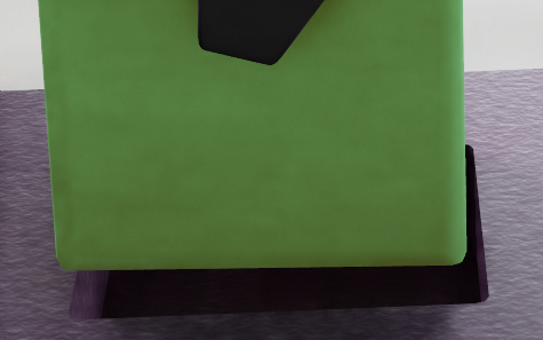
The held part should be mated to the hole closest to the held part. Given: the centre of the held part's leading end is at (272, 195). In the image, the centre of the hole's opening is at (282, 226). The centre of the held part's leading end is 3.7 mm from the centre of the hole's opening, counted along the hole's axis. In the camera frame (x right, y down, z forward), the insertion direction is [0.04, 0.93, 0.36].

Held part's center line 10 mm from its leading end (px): (270, 134)
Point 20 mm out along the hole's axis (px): (275, 105)
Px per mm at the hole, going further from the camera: 2.6
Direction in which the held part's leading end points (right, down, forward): [0.03, 0.94, 0.35]
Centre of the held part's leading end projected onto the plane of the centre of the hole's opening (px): (273, 216)
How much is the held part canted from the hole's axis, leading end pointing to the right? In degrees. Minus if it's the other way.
-0.9
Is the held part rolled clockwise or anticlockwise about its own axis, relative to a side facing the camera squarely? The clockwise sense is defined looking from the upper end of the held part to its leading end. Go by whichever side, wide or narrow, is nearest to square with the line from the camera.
Clockwise
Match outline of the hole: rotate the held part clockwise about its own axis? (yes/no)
No
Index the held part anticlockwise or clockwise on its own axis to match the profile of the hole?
Anticlockwise
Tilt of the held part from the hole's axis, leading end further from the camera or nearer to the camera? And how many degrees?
Nearer, 0.8 degrees
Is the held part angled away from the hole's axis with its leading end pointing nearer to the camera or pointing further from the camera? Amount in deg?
Nearer, 0.8 degrees
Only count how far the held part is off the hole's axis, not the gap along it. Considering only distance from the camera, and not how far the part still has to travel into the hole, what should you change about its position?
Move it closer to the camera
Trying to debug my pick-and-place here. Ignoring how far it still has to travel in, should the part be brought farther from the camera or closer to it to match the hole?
Closer
